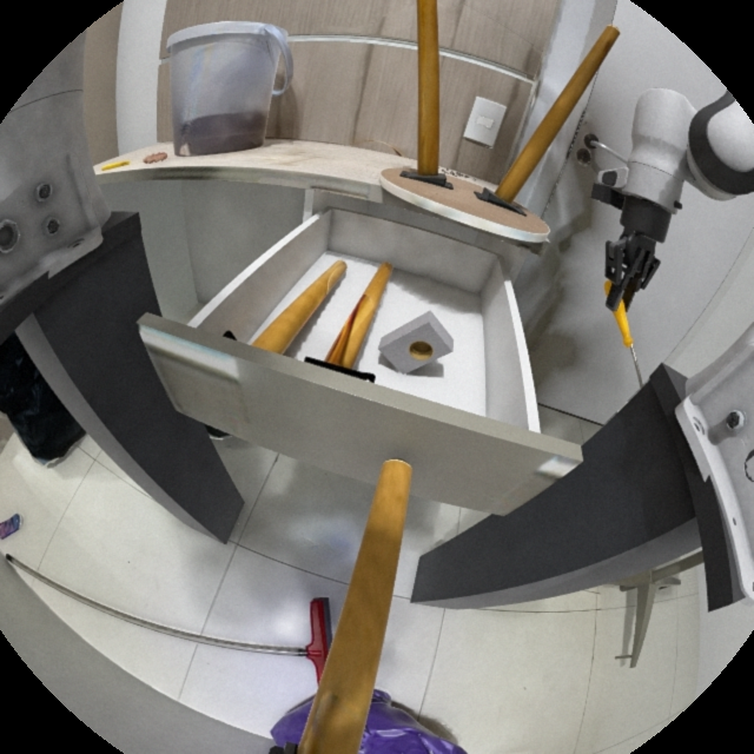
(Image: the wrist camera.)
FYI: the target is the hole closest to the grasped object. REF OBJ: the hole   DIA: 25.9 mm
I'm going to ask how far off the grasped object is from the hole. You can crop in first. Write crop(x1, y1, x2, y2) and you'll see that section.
crop(230, 270, 600, 640)
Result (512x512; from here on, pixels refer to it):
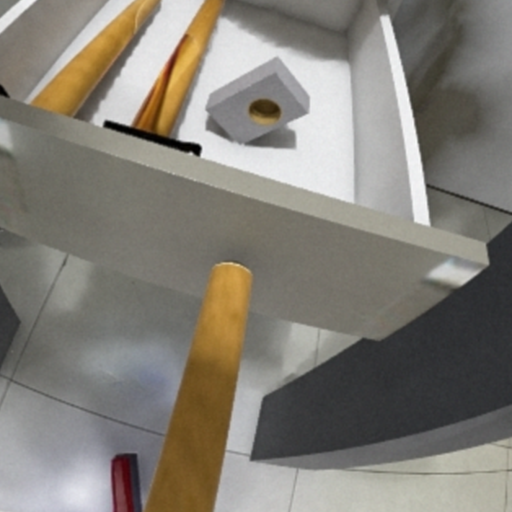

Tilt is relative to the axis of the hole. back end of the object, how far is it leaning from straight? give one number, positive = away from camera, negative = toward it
-6°

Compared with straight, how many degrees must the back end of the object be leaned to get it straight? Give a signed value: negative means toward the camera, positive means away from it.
+6°

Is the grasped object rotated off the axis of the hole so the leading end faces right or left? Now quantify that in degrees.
left, 1 degree

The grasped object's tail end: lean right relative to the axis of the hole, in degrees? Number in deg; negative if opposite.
1

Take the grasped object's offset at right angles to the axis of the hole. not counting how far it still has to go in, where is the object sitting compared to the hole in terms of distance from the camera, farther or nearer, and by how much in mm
nearer, 13 mm
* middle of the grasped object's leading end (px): [233, 266]
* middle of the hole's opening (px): [264, 112]
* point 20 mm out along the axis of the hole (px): [261, 128]
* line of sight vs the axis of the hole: 40 degrees
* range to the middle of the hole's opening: 34.9 cm
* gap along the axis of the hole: 149 mm
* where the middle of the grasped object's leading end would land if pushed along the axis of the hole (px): [266, 99]
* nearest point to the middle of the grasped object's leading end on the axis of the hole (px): [232, 277]
